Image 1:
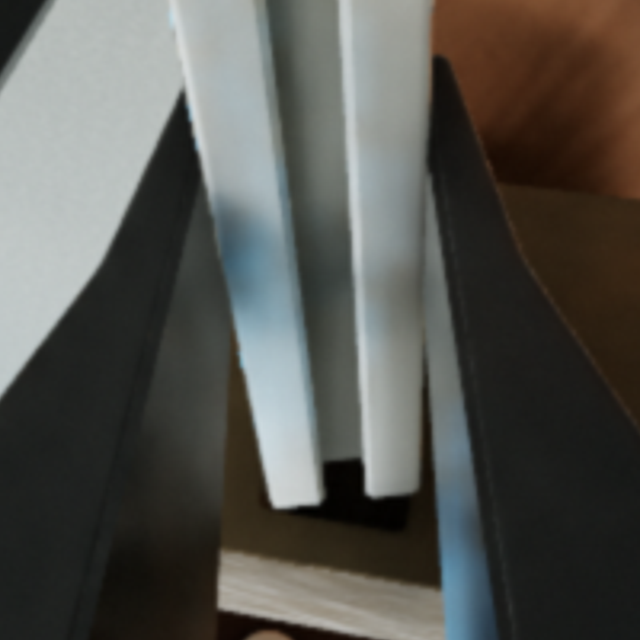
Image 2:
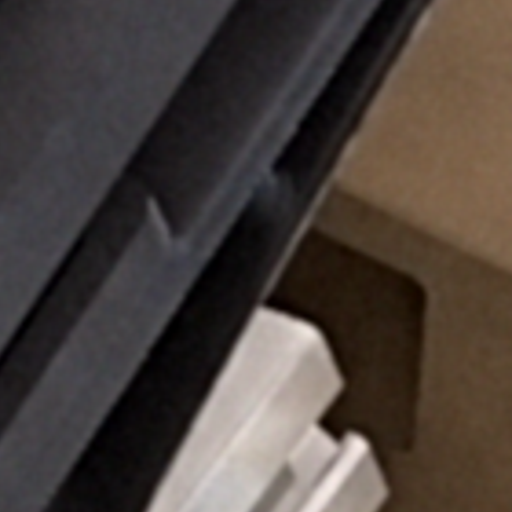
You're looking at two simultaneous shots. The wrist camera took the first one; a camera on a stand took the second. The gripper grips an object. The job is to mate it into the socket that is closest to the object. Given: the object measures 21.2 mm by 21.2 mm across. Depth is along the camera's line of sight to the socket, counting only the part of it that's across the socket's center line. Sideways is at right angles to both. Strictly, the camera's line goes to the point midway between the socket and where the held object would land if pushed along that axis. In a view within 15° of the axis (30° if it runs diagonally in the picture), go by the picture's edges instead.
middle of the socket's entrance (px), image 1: (343, 443)
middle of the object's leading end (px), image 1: (339, 428)
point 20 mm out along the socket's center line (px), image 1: (328, 396)
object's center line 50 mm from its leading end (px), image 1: (321, 230)
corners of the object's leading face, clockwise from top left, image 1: (263, 369), (401, 354), (421, 492), (270, 509)
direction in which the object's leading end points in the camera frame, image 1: [0.03, 0.70, 0.71]
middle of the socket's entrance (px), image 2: (296, 310)
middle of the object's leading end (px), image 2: (245, 375)
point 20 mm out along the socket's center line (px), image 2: (162, 487)
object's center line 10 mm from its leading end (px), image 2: (173, 470)
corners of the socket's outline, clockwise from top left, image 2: (176, 160), (428, 284), (413, 458), (168, 336)
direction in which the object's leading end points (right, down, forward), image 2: [0.56, -0.73, 0.40]
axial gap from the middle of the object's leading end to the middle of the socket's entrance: 7.5 mm
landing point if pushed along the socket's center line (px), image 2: (294, 309)
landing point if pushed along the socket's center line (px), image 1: (344, 444)
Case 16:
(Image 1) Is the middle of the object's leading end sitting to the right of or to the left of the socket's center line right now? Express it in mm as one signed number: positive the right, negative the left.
0.0
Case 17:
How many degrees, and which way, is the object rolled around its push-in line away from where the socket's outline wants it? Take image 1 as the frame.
17° counterclockwise.
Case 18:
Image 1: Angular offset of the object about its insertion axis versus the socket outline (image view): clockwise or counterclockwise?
counterclockwise
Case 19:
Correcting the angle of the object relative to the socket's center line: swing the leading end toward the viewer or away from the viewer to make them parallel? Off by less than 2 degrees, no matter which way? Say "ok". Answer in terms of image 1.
away
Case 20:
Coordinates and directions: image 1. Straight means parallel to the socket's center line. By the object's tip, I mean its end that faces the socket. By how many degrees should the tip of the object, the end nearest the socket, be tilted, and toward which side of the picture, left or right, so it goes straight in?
6° to the right
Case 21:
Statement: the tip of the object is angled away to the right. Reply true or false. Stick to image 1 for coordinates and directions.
false
